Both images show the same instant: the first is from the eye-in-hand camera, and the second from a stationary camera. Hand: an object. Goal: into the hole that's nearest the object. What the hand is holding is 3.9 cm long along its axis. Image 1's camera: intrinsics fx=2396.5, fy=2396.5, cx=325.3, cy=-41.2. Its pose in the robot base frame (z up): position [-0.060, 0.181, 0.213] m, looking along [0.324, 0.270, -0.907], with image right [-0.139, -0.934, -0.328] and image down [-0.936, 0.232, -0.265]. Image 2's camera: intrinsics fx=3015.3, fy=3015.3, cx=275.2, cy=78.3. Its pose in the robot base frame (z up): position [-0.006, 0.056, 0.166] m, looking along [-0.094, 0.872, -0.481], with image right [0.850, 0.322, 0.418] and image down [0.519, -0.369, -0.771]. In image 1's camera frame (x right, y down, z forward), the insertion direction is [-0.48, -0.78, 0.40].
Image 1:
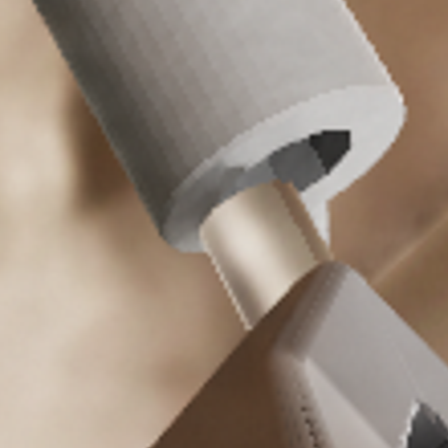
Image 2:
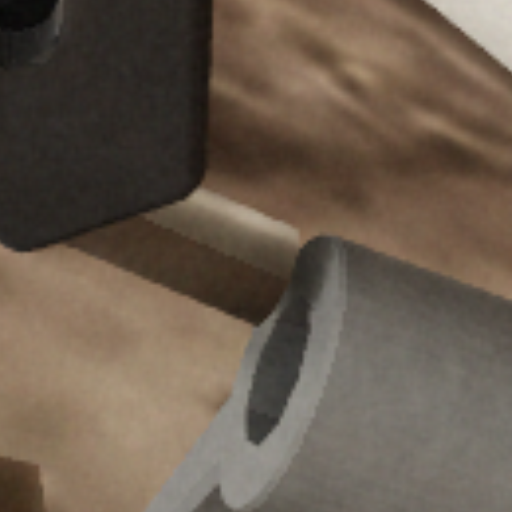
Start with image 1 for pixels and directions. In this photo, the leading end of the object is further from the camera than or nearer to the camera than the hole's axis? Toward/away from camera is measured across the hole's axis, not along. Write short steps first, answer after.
Image 1: leading end at (247, 212), hole at (286, 174)
Image 2: leading end at (273, 276), hole at (277, 370)
Let g be the gap along the axis, d the offset away from image 1's camera, and s the offset to the right in image 1
s ≈ -3.9 mm
In image 1 it looks 1.0 mm out along the axis: 0.94 g + 0.34 d = 1.0
In image 2 it looks -6.2 mm across the axis (down is positive): 0.68 d + 0.74 s = -6.2
Solving: g = 2.8 mm, d = -4.9 mm
=> nearer
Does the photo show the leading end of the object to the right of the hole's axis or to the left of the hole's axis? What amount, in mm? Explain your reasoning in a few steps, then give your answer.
Leading end at (247, 212), hole at (286, 174)
Gap along the axis ≈ 2.8 mm
Pushed straight in, it lands at (229, 180)
Its miss has a component of 52.4 px to the left
Scale that way ≈ 13.48 px/mm
Offset = 52.4 / 13.48 = 3.9 mm
=> left, 3.9 mm
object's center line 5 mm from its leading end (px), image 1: (277, 268)
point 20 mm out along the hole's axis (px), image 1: (416, 401)
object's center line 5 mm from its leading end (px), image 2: (211, 249)
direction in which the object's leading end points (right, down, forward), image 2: [0.88, 0.40, 0.27]
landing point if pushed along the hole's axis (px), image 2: (309, 289)
